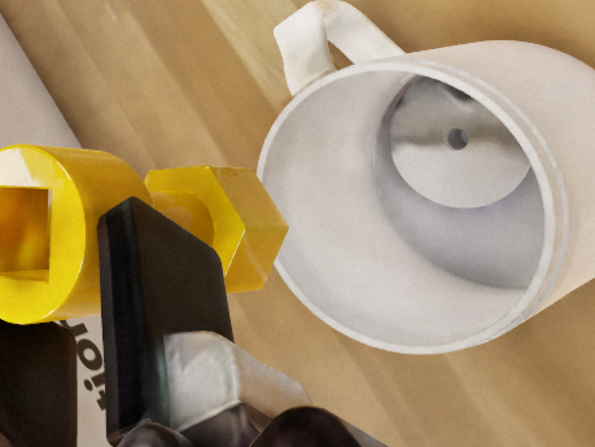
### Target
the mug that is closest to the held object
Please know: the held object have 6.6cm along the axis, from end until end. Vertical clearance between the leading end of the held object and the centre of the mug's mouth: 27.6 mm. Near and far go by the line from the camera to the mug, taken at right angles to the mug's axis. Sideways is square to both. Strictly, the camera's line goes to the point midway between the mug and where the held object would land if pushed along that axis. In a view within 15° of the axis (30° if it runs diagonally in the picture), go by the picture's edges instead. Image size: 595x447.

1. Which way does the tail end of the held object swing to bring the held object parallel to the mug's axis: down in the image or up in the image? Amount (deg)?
7° down

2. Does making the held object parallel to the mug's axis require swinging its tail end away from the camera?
yes

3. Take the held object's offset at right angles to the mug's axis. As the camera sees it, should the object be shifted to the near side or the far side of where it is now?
the near side

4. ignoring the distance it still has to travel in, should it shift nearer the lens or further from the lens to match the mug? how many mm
nearer the lens, 23.1 mm

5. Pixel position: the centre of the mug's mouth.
[388, 207]

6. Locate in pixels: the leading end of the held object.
[227, 229]

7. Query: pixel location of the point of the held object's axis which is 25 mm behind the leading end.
[161, 230]

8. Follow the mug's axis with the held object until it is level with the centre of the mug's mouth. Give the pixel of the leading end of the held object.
[287, 212]
